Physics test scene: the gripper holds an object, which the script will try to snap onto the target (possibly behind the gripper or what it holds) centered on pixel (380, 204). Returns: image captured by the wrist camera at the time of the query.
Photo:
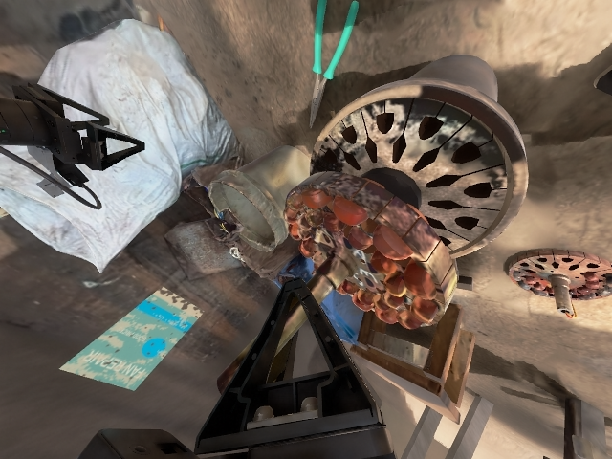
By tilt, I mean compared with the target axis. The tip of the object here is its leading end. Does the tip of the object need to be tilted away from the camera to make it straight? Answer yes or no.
yes
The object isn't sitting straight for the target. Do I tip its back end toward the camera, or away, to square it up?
Toward
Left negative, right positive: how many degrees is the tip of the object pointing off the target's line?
9°
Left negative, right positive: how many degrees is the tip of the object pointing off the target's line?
9°
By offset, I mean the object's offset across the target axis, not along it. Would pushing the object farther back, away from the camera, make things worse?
Yes
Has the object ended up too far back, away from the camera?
Yes
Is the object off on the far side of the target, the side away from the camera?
Yes
